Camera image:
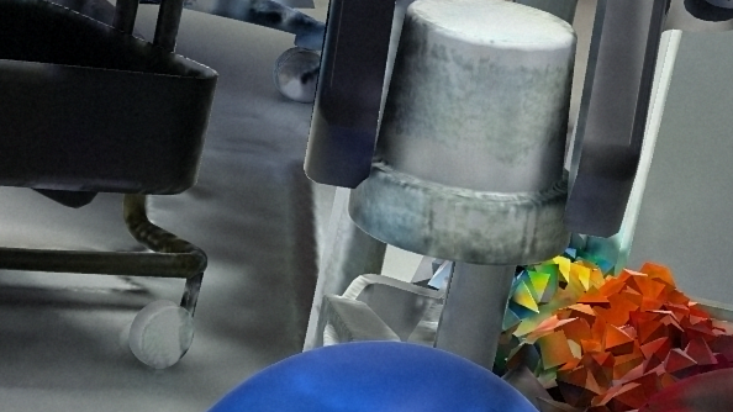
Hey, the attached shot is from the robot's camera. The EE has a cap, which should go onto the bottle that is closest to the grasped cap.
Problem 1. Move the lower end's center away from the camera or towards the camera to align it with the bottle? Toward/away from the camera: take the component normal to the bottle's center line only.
Away

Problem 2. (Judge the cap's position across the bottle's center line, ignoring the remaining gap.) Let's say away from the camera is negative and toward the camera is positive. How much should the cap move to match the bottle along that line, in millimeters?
-4.8 mm

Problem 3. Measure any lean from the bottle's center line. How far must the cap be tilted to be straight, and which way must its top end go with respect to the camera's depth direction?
7.8 degrees, top end away from the camera

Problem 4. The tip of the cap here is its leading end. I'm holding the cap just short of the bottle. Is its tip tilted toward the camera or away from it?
Away from the camera.

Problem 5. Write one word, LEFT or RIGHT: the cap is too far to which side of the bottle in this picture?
RIGHT

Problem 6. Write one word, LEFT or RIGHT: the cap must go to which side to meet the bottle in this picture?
LEFT

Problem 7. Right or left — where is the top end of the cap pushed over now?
It is pushed over to the left.

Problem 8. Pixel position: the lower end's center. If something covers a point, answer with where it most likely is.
(458, 228)

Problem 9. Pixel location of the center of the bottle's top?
(421, 351)

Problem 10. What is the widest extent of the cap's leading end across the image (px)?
223

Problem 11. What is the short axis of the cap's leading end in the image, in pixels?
68

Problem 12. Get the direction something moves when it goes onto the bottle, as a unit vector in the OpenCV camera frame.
[-0.22, 0.96, 0.16]

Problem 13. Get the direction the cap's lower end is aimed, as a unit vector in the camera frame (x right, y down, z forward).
[-0.16, 0.94, 0.29]

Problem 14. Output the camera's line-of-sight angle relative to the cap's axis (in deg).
72.1

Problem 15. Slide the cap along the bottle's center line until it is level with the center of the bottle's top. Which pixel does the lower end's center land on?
(428, 361)
